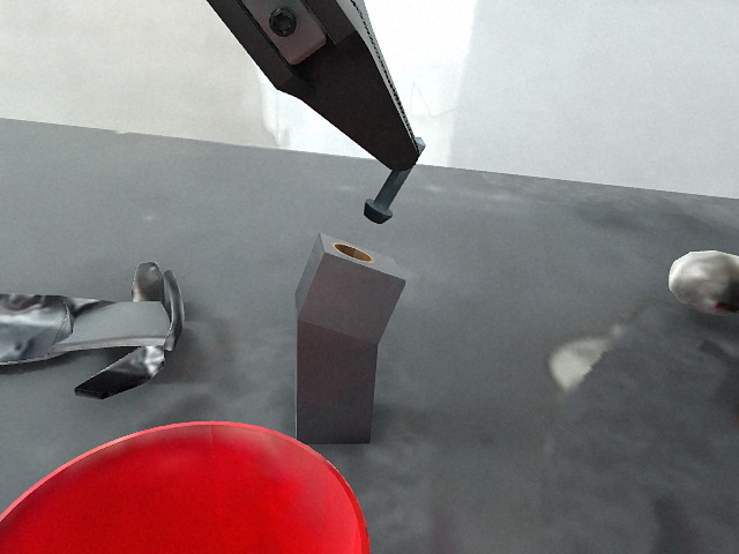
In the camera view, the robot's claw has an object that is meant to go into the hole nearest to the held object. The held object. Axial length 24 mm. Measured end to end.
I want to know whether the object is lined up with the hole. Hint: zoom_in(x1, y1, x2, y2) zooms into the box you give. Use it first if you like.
zoom_in(270, 40, 500, 270)
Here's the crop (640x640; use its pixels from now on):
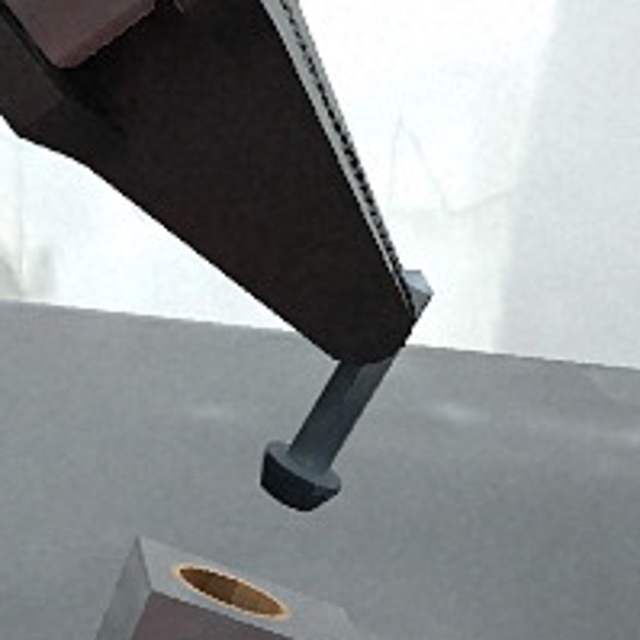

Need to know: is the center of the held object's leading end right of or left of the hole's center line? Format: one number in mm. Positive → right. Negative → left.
1.2

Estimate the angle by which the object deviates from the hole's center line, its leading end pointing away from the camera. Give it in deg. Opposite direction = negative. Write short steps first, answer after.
If it were straight, the object would be seen about 79° from end-on
It's seen about 71° from end-on
Its rear end leans 79 - 71 = 8° closer to the camera, so its leading end points farther from the camera
=> 8

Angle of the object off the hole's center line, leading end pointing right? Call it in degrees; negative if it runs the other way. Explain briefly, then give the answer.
Leading end at [284, 499]
20 mm back along its center line: [398, 306]
If it were straight, that would be at [373, 288]
The difference has a component of 29.8 px right
At about 11.71 px/mm, that's 29.8 / 11.71 = 2.5 mm
Its rear end leans asin(2.5 / 20) = 7° that way, so its leading end points left
=> -7

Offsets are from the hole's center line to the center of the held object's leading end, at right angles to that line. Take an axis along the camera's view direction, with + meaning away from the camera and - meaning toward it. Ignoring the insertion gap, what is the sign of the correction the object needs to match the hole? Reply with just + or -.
-

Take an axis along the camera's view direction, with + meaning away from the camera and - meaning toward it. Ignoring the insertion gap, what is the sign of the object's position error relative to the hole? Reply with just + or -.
+
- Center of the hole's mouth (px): [231, 591]
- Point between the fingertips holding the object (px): [407, 372]
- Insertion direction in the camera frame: [-0.38, 0.88, 0.27]
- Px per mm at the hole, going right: 11.4
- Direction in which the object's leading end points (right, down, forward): [-0.48, 0.78, 0.40]
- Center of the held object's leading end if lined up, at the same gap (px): [268, 503]
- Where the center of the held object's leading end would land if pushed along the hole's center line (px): [248, 585]
